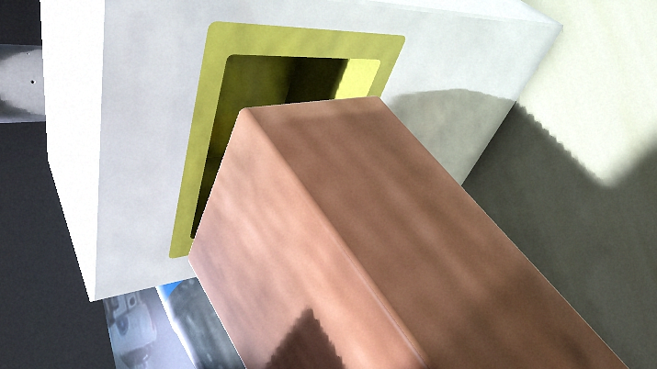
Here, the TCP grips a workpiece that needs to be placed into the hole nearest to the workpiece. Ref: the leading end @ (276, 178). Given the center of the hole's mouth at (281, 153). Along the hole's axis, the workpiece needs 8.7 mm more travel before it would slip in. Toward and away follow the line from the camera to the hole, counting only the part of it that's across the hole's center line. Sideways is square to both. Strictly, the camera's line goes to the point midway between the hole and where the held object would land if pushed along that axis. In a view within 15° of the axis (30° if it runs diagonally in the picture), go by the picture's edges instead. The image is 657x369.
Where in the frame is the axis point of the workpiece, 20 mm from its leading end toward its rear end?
(333, 260)
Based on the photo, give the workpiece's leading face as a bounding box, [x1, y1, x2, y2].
[185, 91, 377, 258]
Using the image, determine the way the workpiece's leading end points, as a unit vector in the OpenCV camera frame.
[-0.53, -0.73, 0.43]
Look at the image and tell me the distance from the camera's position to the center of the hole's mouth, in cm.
10.2 cm
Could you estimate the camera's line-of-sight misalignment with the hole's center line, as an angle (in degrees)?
49
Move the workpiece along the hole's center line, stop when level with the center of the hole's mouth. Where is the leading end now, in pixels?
(257, 151)
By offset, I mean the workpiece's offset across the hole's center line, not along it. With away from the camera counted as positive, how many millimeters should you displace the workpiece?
5 mm
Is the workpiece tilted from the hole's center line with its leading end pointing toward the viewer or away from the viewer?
Toward
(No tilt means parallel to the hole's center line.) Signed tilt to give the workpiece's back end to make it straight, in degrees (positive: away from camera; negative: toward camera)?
-9°
